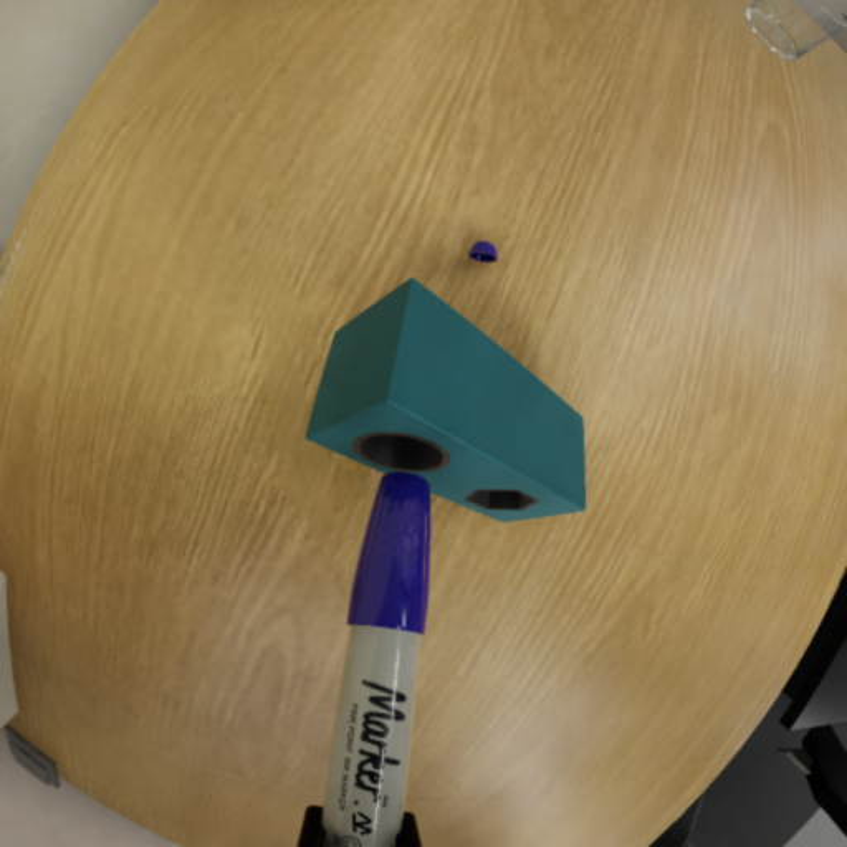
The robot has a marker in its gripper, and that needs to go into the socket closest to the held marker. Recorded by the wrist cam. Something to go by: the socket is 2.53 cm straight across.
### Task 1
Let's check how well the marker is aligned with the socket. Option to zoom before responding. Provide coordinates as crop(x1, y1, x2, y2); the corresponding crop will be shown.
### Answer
crop(140, 320, 560, 740)
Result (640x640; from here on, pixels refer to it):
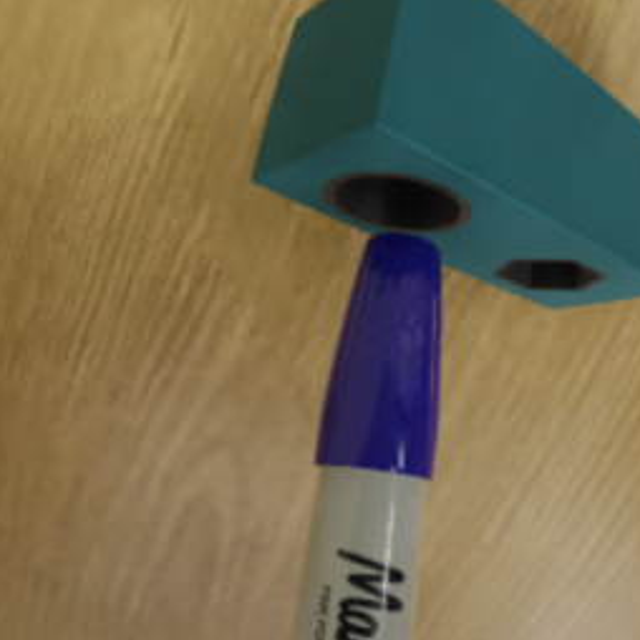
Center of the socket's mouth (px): (396, 205)
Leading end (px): (402, 249)
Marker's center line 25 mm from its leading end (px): (386, 370)
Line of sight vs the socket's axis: 67.9°
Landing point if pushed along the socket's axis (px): (407, 217)
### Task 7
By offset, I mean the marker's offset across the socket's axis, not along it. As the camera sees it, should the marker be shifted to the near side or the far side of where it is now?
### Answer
the near side
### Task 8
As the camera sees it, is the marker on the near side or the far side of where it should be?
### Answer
the far side
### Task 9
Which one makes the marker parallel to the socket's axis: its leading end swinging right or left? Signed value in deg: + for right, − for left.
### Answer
0.9
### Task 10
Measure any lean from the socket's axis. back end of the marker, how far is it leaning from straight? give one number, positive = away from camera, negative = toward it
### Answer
-6.6°
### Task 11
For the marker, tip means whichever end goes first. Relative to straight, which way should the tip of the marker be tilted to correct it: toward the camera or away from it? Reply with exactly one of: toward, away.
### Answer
toward
